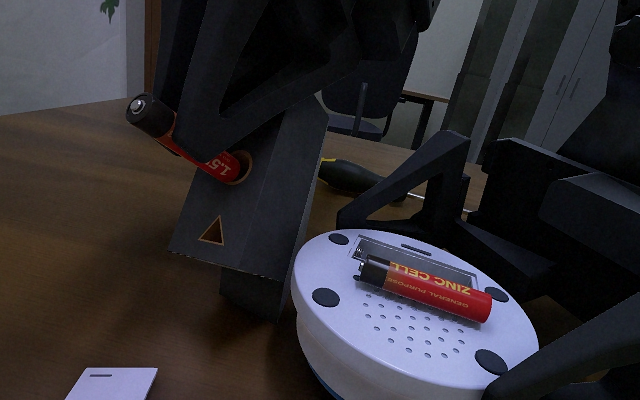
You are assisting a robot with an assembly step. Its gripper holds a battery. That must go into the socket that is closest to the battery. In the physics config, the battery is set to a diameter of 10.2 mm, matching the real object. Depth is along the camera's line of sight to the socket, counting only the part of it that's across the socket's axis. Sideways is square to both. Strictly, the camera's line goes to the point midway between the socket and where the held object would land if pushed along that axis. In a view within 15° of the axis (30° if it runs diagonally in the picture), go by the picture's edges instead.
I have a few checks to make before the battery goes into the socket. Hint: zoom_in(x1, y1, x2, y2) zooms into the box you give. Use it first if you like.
zoom_in(170, 140, 270, 240)
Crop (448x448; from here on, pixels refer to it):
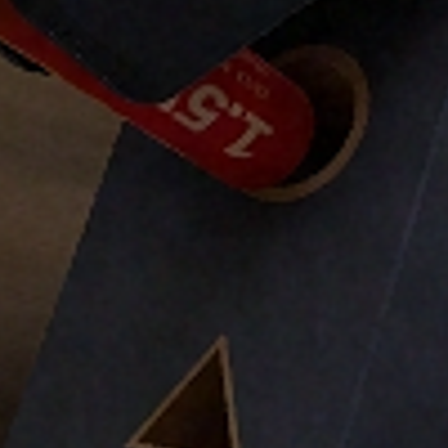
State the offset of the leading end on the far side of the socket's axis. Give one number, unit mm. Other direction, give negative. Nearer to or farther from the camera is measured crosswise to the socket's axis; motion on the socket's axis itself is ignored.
1
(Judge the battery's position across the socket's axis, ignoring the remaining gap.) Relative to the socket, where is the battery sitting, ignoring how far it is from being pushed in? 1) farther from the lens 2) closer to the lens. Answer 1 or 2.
1
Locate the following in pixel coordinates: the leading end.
[267, 138]
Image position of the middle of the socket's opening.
[295, 121]
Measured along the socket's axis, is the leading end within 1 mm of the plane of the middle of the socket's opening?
yes
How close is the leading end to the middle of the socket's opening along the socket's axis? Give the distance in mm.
0 mm
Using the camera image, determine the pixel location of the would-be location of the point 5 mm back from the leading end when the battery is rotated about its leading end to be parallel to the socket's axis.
[231, 114]
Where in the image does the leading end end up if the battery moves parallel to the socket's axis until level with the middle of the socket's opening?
[270, 140]
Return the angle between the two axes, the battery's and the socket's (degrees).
1°
